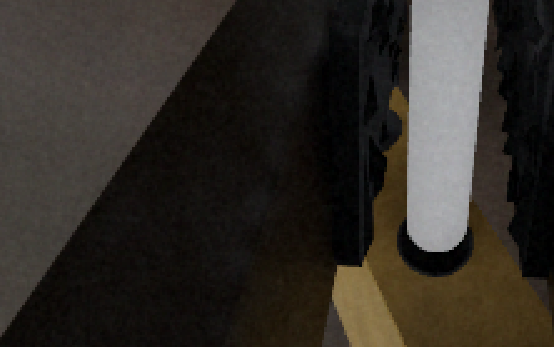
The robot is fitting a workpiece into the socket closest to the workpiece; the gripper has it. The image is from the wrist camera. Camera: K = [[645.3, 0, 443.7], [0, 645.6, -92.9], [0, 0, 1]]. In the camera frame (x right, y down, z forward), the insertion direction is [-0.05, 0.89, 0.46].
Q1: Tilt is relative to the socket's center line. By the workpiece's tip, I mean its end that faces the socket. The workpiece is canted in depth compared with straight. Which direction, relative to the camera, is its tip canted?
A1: Away from the camera
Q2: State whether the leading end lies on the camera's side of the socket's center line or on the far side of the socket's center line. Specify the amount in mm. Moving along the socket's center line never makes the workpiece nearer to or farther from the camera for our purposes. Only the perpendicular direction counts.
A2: 2 mm to the far side
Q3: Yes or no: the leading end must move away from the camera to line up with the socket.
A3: No
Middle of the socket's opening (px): [435, 239]
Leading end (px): [436, 225]
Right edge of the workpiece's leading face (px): [466, 227]
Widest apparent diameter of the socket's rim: 71 px
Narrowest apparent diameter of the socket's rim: 64 px
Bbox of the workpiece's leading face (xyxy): [406, 198, 466, 255]
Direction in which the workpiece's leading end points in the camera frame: [-0.04, 0.86, 0.52]
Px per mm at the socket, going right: 5.3
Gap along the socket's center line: 2 mm
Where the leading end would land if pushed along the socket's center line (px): [436, 231]
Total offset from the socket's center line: 2 mm
